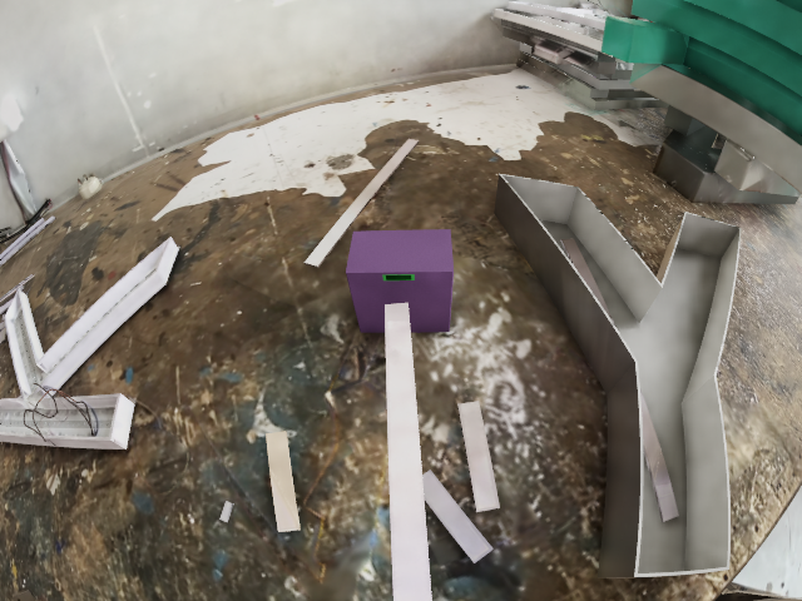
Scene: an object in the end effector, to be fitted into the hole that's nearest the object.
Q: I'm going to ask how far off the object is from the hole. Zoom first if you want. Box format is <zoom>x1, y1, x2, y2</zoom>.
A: <zoom>320, 260, 450, 390</zoom>
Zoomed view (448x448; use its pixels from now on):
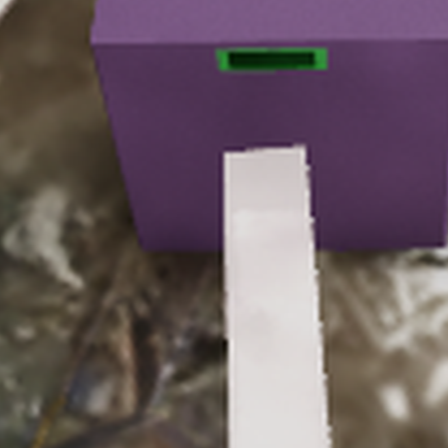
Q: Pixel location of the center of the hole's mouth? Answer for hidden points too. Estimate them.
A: [271, 59]
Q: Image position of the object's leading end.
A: [264, 155]
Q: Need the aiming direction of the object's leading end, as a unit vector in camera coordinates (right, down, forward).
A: [-0.04, -0.67, 0.74]
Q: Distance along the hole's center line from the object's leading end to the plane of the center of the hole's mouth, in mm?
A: 22.0 mm
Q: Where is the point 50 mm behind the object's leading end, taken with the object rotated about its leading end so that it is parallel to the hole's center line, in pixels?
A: [251, 392]
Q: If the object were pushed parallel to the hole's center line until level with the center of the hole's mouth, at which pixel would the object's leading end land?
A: [269, 67]
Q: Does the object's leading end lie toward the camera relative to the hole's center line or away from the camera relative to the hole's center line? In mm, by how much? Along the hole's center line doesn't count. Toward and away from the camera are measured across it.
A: away, 2.2 mm
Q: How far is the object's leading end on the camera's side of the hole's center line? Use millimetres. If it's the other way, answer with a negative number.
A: -2.2
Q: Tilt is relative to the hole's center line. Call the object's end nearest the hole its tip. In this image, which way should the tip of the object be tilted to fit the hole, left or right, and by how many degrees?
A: Right, 4 degrees
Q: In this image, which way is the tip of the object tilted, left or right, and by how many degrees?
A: Left, 4 degrees
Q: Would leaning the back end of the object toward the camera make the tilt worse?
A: Yes
